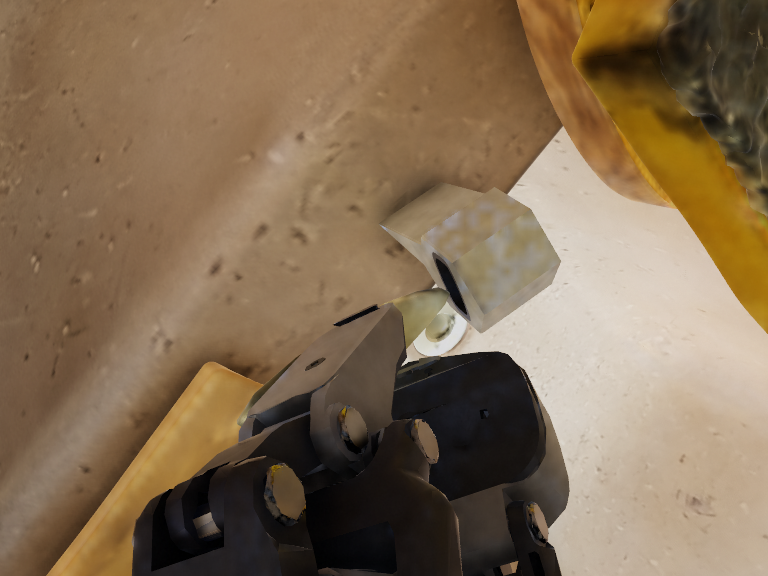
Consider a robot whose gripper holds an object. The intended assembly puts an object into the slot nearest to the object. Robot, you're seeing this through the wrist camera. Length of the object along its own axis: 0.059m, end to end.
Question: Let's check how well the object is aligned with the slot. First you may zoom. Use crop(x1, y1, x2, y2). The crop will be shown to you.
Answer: crop(370, 210, 500, 340)
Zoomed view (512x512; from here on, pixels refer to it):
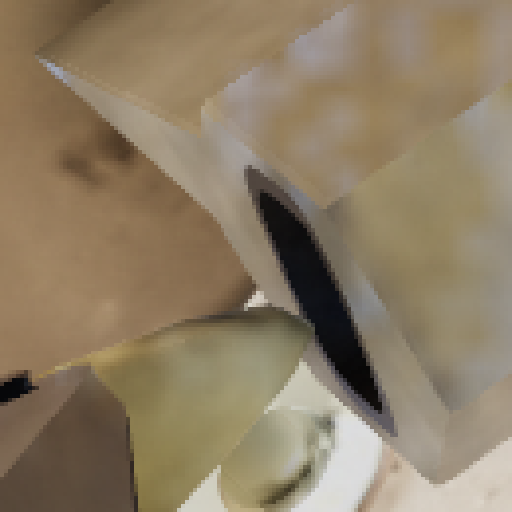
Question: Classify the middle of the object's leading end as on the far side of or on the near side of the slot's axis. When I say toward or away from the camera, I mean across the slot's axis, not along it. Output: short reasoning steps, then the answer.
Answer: Leading end at (308, 317), slot at (319, 300)
Gap along the axis ≈ 1.8 mm
Pushed straight in, it lands at (330, 301)
Its miss has a component of 9.0 px to the near side
Scale that way ≈ 3.83 px/mm
Offset = 9.0 / 3.83 = 2.3 mm
So: near side
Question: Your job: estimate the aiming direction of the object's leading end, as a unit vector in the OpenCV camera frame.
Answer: [0.82, -0.55, 0.15]
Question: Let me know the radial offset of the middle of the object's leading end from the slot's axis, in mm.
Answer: 2.4 mm
